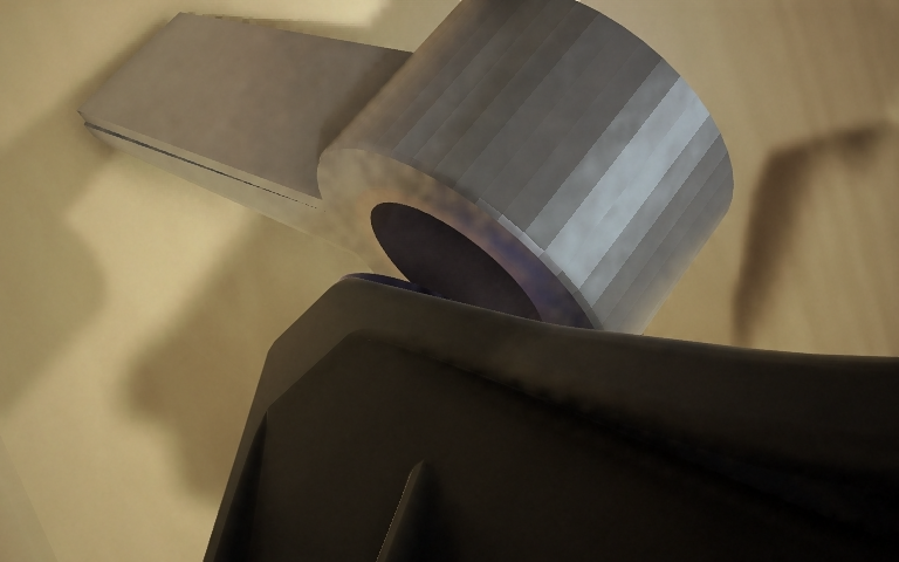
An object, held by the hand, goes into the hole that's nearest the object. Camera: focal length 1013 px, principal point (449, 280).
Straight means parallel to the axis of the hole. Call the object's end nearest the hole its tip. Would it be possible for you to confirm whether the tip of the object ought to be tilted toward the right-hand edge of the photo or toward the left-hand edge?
It ought to be tilted toward the right-hand edge.
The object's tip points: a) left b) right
a
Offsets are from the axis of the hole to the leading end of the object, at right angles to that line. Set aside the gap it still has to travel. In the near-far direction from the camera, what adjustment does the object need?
Move it nearer the camera.
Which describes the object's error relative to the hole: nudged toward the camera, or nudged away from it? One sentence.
It's nudged away from the camera.
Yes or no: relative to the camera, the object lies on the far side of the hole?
Yes
